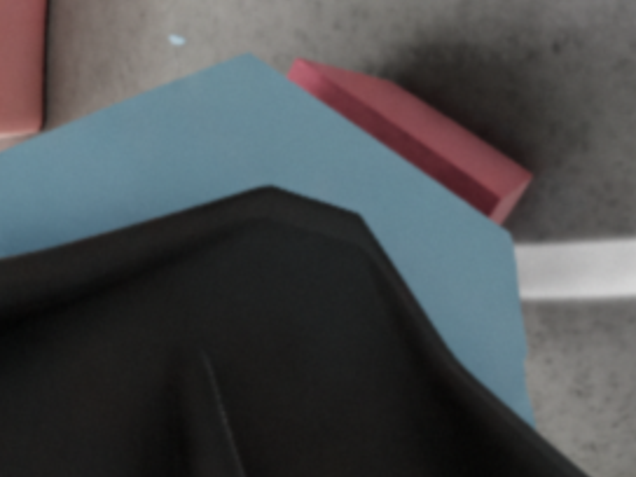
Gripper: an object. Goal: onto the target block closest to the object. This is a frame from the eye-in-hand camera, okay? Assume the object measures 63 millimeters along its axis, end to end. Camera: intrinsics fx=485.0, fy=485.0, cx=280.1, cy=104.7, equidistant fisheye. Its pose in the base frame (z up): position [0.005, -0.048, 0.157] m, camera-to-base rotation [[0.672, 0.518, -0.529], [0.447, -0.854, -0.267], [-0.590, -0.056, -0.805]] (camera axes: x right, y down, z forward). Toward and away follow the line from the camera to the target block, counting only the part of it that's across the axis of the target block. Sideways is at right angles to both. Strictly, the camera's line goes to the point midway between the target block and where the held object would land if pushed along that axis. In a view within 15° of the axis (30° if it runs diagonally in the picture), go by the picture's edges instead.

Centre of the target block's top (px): (324, 225)
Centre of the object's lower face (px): (296, 256)
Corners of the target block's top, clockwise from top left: (294, 53), (503, 198), (351, 389), (200, 237)
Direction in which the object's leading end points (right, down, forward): [0.34, -0.23, 0.91]
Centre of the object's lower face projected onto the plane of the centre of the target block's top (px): (341, 240)
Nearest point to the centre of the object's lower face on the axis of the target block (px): (278, 238)
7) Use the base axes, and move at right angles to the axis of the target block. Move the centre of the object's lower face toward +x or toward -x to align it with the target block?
-x
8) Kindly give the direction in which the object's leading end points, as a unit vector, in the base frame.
[-0.37, 0.10, -0.92]
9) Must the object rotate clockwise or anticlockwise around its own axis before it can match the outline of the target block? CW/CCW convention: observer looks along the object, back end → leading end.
Anticlockwise
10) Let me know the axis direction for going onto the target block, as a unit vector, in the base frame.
[0.00, 0.00, -1.00]
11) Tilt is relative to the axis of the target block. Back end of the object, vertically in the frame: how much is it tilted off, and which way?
21.4°, down
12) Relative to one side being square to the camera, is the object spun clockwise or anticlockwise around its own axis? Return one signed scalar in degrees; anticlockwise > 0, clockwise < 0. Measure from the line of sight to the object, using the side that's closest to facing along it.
-4.6
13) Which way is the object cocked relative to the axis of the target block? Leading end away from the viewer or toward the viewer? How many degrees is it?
Away, 8.0°
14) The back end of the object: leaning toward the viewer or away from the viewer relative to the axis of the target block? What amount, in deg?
Toward, 8.0°
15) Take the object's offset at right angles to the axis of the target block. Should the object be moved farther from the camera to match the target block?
Yes
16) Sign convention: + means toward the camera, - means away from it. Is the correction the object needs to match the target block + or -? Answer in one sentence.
The correction is -.
